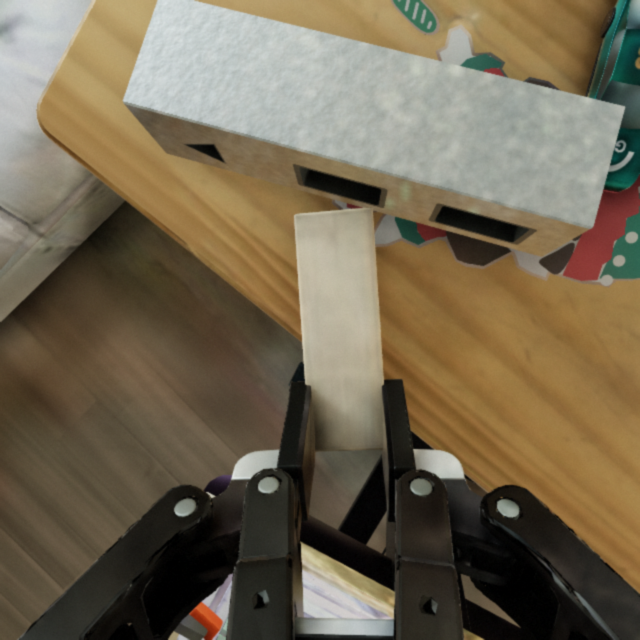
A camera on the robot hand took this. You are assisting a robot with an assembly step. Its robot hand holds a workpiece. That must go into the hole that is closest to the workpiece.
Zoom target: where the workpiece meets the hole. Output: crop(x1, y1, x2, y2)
crop(50, 140, 440, 530)
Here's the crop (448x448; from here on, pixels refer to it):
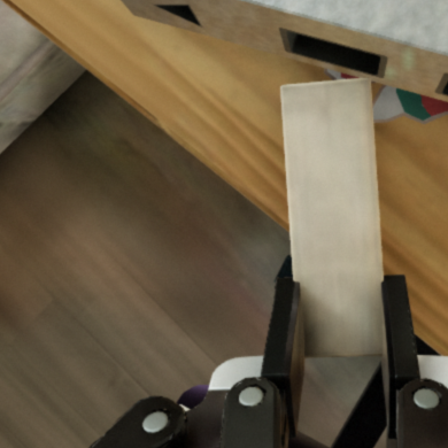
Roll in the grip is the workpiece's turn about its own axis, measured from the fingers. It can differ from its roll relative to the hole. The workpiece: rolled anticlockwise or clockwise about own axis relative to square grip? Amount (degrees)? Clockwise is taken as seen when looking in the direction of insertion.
Anticlockwise, 2°
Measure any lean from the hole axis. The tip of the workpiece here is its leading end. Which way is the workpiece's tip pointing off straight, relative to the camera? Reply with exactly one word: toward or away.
toward
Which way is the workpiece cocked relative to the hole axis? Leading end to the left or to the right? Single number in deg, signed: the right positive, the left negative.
-21
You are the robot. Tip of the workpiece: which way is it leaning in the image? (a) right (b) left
b
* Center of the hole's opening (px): (333, 54)
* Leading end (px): (326, 85)
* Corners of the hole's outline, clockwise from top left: (285, 30), (380, 56), (377, 75), (291, 52)
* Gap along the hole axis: 9.3 mm
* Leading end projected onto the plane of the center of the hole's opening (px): (336, 54)
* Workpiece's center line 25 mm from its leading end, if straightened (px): (300, 169)
